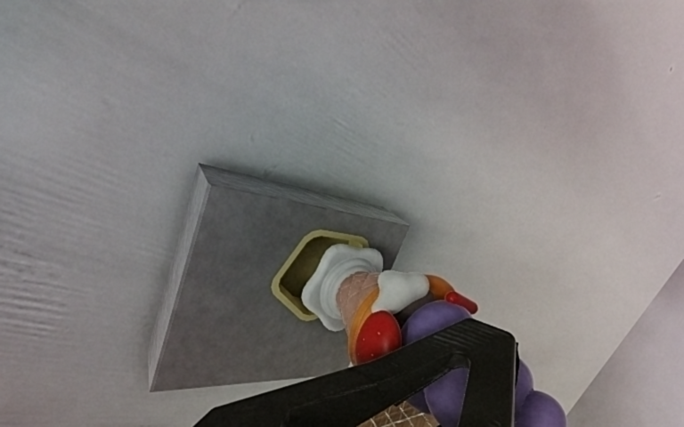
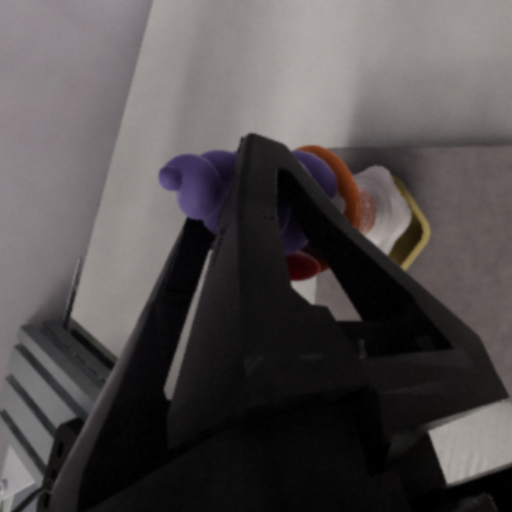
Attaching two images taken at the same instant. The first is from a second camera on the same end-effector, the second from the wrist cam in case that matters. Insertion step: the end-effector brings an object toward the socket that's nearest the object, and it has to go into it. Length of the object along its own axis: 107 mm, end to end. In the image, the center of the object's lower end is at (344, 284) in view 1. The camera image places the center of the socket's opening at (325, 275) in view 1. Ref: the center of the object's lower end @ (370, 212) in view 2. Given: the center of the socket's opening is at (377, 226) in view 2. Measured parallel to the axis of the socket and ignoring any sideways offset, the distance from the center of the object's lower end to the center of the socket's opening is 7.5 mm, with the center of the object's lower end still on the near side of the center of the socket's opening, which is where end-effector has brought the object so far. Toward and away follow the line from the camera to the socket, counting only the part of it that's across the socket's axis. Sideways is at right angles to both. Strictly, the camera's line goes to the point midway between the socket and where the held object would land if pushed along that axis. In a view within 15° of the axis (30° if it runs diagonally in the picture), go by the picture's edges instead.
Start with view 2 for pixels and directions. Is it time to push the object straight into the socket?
No. Swing the object's rear end 10° toward the viewer, pivoting on its leading end. Move the object 6.7 mm toward the bottom of the picture. Then guide it straight in.
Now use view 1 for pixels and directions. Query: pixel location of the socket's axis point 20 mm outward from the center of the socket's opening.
(344, 300)
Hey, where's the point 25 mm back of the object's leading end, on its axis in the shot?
(376, 308)
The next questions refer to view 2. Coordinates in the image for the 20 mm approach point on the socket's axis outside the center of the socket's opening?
(358, 228)
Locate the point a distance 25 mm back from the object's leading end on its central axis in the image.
(336, 211)
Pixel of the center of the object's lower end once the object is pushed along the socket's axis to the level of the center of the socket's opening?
(376, 212)
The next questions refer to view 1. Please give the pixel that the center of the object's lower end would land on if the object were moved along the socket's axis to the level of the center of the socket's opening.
(337, 276)
